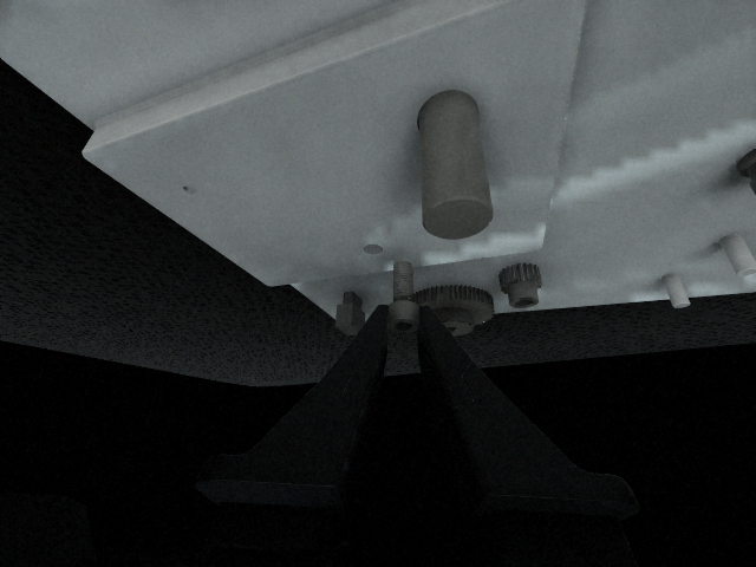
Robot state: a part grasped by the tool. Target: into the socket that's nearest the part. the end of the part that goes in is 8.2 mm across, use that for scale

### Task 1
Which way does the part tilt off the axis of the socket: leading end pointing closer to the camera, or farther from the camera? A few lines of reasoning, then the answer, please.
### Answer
If it were straight, the part would be seen about 60° from end-on
It's seen about 54° from end-on
Its back end leans 60 - 54 = 6° closer to the camera, so its leading end points farther from the camera
So: farther
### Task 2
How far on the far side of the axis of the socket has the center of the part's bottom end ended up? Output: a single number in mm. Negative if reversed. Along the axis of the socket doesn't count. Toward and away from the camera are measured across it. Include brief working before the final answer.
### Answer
Leading end at (403, 266), socket at (373, 249)
Gap along the axis ≈ 14.2 mm
Pushed straight in, it lands at (403, 238)
Its miss has a component of 11.9 px closer to the camera
Scale that way ≈ 1.21 px/mm
Offset = 11.9 / 1.21 = 9.8 mm
So: -9.8
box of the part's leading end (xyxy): [393, 260, 412, 272]
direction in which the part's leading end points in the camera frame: [0.04, -0.84, 0.55]
